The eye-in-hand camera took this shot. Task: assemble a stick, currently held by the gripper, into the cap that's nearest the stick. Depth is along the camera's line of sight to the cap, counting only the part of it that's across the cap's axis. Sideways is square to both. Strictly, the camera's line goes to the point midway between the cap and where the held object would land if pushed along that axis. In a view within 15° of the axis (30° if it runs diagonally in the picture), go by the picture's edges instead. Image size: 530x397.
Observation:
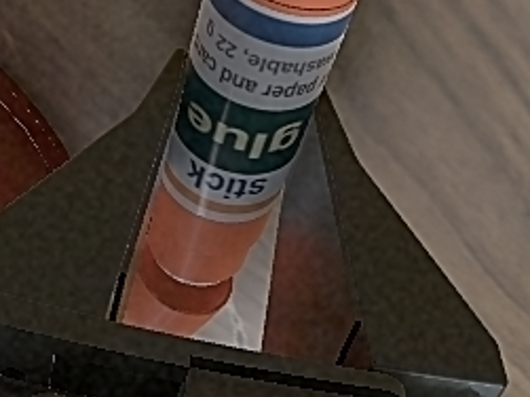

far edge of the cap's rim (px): (210, 239)
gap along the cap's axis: 4.8 mm
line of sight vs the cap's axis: 40 degrees
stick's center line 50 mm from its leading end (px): (246, 97)
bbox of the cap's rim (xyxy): [139, 224, 229, 312]
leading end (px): (194, 251)

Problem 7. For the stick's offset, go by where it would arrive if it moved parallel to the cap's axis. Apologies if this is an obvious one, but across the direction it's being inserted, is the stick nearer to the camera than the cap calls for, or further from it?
further

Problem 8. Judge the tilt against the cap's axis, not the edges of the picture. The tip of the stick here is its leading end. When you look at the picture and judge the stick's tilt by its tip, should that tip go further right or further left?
The tip should go further left.
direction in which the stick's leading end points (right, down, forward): [-0.21, 0.76, 0.62]
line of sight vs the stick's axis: 39 degrees
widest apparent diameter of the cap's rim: 100 px
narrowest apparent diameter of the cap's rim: 76 px
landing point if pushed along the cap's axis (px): (185, 261)
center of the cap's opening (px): (185, 267)
